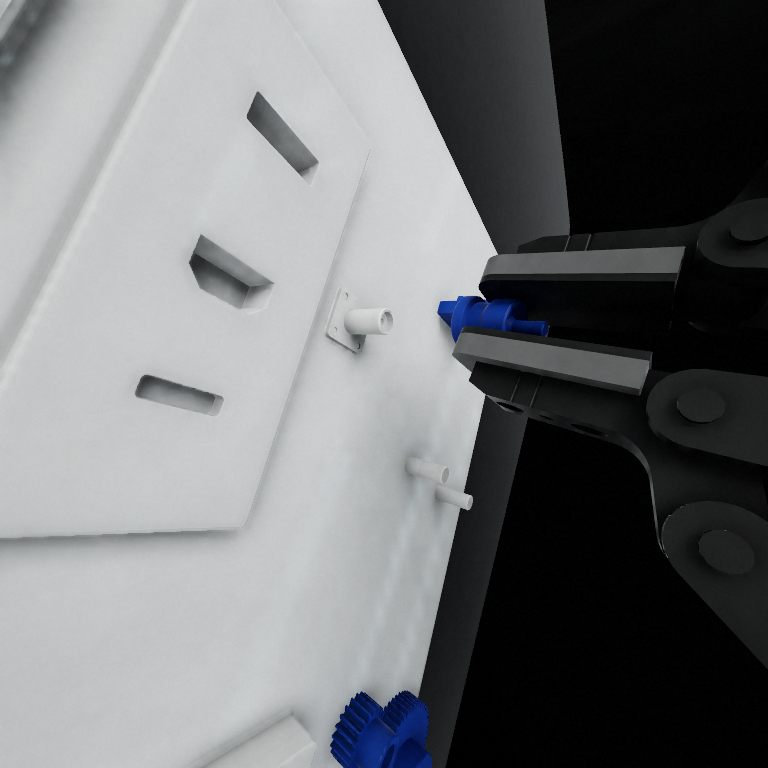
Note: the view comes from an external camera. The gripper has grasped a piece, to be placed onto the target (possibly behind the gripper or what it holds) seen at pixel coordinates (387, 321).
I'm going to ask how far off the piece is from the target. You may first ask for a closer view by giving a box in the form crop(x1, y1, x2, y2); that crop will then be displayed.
crop(280, 170, 580, 470)
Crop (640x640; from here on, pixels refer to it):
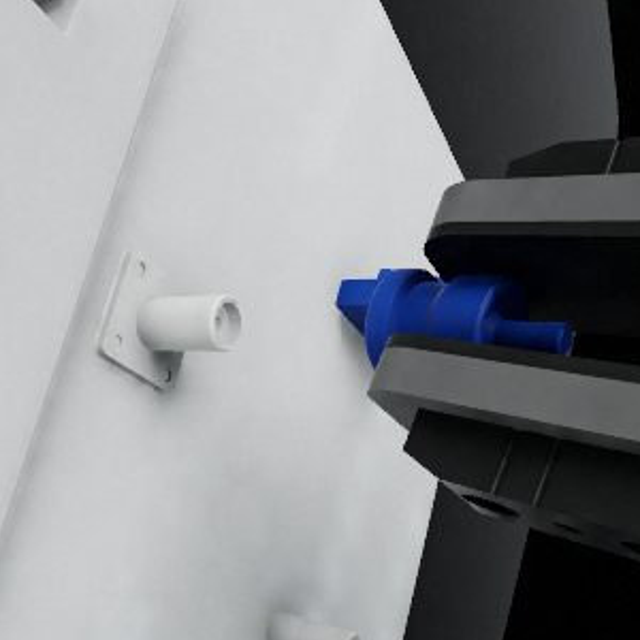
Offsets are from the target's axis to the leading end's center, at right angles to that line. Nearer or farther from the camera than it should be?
farther
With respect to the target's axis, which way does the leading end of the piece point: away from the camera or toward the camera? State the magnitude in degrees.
away, 9°
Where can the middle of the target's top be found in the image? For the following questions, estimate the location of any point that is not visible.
(228, 323)
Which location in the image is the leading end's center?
(395, 325)
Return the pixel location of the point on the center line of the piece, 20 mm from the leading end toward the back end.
(551, 338)
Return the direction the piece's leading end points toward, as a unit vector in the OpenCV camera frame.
[-0.68, -0.20, 0.70]
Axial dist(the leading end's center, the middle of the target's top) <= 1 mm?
no
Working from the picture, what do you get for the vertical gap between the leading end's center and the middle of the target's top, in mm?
25 mm
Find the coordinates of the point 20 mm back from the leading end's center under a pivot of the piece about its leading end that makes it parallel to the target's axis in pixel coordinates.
(563, 324)
